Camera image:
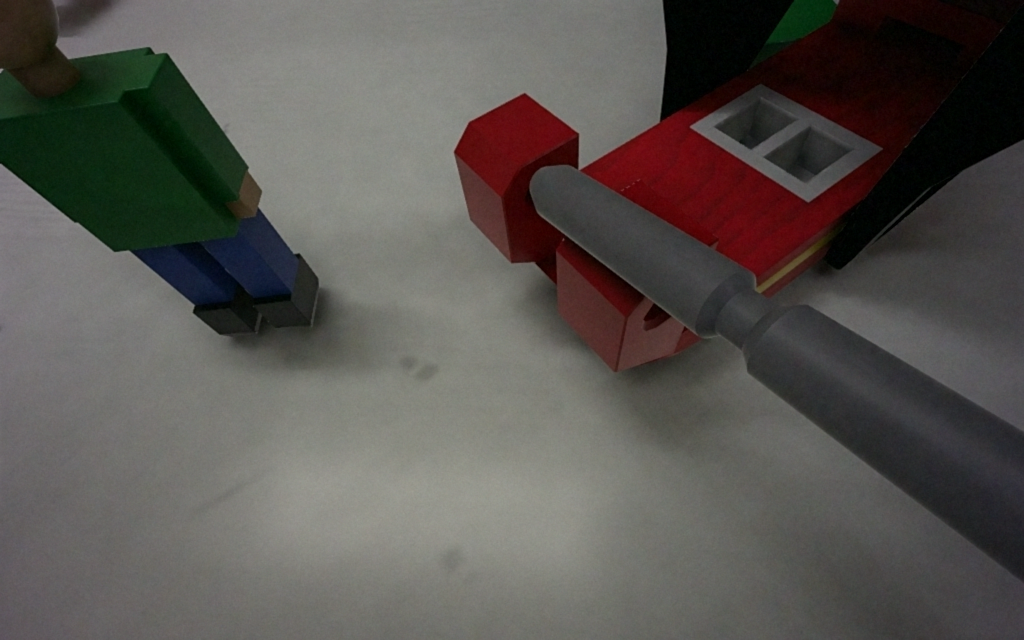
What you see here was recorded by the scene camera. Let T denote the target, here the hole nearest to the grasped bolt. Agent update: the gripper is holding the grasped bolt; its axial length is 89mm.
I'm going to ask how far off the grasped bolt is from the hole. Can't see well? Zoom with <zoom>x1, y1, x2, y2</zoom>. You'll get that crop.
<zoom>390, 0, 730, 340</zoom>
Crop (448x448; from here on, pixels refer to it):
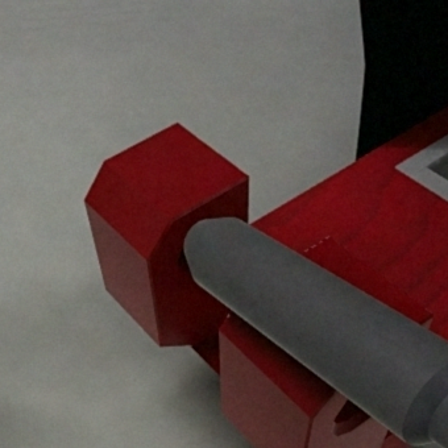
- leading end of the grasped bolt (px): (201, 240)
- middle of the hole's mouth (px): (207, 256)
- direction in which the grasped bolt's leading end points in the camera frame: [-0.49, -0.55, 0.68]
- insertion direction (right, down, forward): [-0.58, -0.67, 0.46]
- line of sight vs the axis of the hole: 55 deg
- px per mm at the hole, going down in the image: 7.9
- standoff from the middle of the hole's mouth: 6 mm
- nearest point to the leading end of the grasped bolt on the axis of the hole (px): (235, 281)
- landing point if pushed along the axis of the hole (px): (171, 214)
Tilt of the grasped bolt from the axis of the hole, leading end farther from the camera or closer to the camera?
farther
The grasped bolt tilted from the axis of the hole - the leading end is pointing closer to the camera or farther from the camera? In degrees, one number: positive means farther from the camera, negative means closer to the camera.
14
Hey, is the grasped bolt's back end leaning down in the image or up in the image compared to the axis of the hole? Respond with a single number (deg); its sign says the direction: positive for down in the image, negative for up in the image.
-5
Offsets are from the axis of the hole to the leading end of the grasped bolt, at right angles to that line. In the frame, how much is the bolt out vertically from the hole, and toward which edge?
1 mm, toward the top edge
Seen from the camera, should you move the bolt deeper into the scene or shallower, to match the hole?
Deeper
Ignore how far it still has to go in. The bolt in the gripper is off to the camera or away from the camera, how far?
To the camera, 11 mm.
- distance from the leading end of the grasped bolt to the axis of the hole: 11 mm
